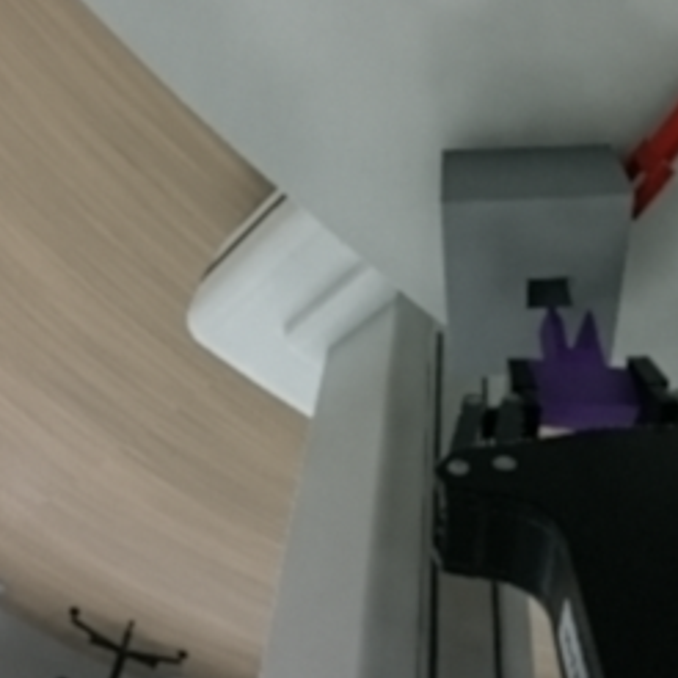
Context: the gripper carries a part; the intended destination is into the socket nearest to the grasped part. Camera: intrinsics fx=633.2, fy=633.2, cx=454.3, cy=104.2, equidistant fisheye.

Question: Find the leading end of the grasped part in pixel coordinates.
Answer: x=565, y=321

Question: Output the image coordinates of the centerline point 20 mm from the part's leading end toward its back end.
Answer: x=573, y=361

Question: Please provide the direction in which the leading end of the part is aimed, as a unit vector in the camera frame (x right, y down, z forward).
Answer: [0.00, -0.38, 0.93]

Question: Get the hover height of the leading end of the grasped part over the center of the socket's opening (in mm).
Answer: 9

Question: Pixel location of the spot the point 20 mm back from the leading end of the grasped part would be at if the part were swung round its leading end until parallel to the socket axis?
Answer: x=573, y=361

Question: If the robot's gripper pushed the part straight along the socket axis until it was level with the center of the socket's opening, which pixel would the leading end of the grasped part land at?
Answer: x=561, y=305

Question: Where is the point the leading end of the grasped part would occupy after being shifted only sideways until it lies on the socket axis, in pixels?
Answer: x=554, y=308

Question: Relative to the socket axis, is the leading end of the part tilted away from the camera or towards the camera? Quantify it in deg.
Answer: 0 degrees

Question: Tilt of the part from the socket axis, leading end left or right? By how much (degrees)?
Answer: 0 degrees

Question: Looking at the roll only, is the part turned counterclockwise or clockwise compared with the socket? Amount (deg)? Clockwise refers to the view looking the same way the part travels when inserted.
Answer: 13 degrees clockwise

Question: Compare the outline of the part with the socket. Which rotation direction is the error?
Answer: Clockwise

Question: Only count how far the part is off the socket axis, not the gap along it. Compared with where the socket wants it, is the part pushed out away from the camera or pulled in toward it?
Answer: Pushed out

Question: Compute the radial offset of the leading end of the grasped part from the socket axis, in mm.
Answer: 7
